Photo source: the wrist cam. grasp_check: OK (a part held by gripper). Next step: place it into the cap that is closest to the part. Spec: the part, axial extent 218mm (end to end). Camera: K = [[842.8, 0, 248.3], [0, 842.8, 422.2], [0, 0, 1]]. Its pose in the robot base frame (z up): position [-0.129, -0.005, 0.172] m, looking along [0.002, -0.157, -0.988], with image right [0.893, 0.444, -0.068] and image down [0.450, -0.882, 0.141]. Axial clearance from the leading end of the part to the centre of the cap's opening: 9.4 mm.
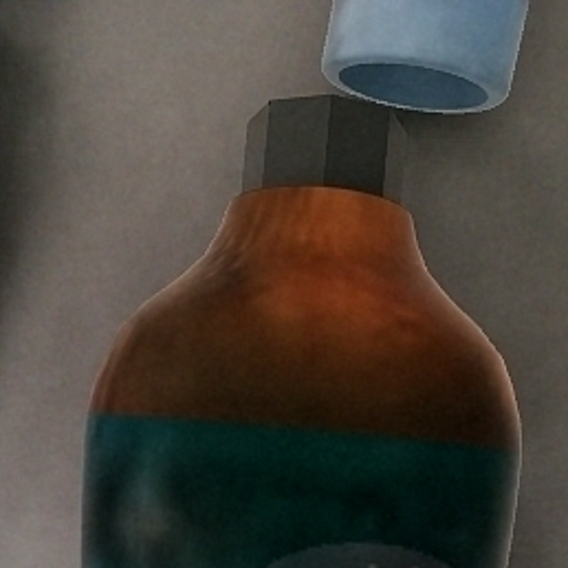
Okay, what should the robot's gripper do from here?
Swing the part's tail end 6° left and 10° away from the camera, pivoting on its leading end. Shift the part 0.0118 m right and 0.0061 m away from the camera. Then push it straight in.
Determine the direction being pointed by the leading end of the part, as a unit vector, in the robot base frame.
[-0.37, 0.91, -0.18]
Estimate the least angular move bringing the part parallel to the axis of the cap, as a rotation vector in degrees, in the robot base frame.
[10, 3, -6]
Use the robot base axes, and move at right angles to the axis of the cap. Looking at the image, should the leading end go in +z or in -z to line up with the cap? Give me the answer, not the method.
-z
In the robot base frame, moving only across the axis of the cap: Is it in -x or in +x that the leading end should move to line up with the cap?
+x
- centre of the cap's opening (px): (412, 87)
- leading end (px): (327, 127)
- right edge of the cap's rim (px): (487, 100)
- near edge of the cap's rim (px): (420, 66)
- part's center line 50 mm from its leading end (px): (298, 452)
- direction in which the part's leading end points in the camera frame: [0.09, -1.00, 0.04]
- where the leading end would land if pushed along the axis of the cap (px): (339, 64)
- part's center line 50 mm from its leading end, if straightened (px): (265, 443)
